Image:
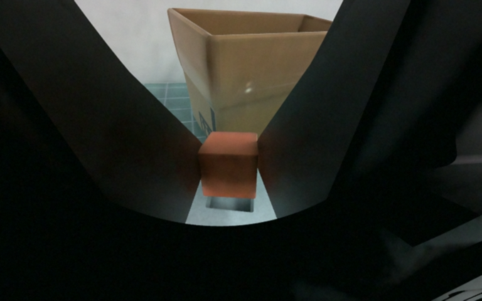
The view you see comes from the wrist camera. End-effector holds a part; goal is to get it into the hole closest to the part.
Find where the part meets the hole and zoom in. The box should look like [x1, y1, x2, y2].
[150, 120, 280, 250]
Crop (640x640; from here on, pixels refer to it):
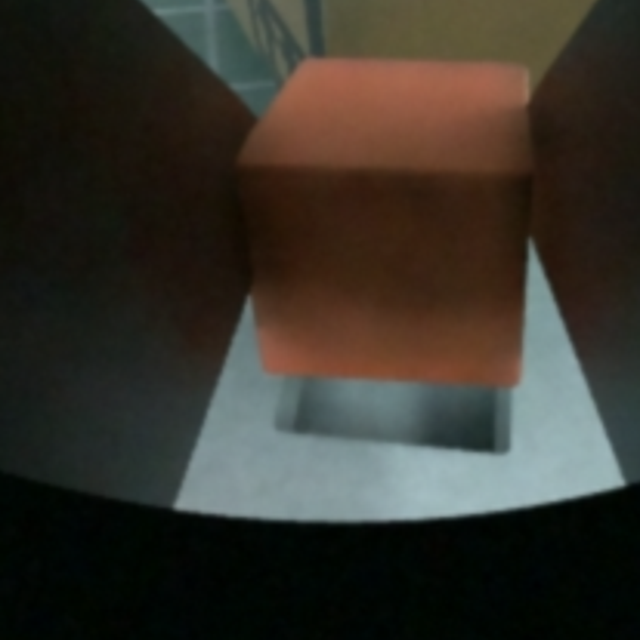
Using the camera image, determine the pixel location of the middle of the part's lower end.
[405, 298]
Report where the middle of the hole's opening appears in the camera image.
[405, 333]
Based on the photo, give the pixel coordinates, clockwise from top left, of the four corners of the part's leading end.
[321, 230], [518, 238], [521, 391], [260, 376]
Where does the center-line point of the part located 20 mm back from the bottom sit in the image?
[401, 192]
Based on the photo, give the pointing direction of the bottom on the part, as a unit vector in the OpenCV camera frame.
[0.00, 0.88, 0.48]
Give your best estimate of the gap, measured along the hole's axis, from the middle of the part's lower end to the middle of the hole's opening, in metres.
0.0126
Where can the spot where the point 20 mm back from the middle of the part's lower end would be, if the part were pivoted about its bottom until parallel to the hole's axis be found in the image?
[411, 228]
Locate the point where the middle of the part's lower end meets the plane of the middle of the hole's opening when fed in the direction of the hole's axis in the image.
[403, 334]
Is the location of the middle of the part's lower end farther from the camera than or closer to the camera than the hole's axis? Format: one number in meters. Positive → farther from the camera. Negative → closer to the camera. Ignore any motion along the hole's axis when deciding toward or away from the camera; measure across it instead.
-0.0002
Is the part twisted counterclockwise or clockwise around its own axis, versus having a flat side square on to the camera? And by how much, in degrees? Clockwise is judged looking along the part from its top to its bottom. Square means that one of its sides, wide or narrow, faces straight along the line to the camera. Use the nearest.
9 degrees clockwise
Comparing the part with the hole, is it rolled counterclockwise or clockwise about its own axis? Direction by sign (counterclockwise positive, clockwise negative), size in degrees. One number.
-1
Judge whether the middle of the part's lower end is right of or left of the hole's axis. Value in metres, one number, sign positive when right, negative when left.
-0.0003
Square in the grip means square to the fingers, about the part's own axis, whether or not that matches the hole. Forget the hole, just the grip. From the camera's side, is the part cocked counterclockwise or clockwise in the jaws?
clockwise
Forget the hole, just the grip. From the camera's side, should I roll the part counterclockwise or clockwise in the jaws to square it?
counterclockwise
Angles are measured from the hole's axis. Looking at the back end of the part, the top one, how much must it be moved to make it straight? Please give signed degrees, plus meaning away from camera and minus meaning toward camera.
-21°
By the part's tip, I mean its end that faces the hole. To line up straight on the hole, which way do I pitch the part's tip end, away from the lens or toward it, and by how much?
Away from the lens, 21°
